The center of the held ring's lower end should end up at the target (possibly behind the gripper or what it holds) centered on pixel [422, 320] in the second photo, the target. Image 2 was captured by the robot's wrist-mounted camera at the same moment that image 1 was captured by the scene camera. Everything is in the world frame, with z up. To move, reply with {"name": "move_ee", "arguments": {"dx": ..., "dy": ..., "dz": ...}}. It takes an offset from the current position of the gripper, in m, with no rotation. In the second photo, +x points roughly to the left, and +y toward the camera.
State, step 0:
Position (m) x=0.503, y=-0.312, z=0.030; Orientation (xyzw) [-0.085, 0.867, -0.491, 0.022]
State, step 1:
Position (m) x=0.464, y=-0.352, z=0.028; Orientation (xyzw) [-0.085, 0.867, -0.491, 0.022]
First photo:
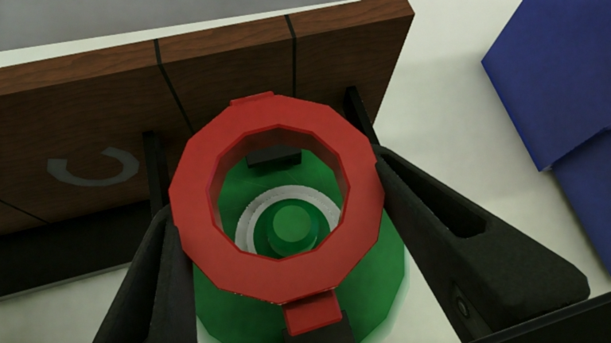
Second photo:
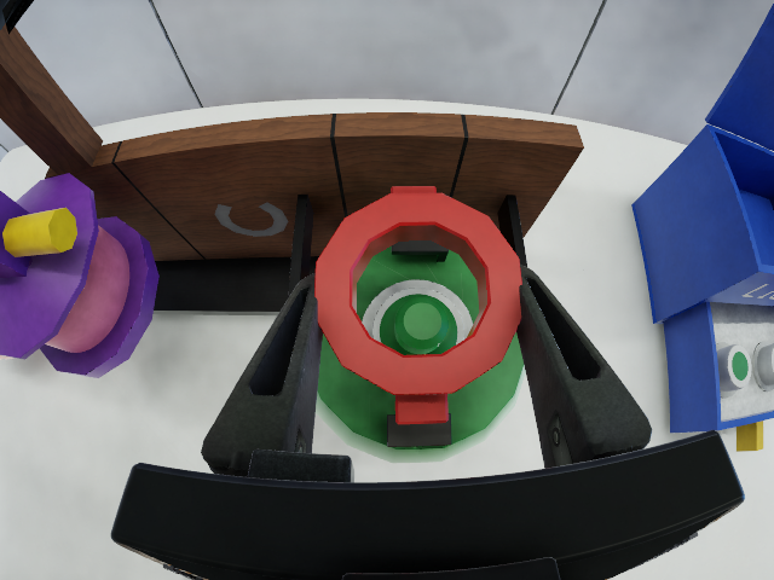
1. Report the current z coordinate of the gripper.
0.028
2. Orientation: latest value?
[-0.085, 0.867, -0.491, 0.022]
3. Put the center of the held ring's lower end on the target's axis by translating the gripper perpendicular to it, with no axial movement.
{"name": "move_ee", "arguments": {"dx": -0.004, "dy": 0.003, "dz": 0.000}}
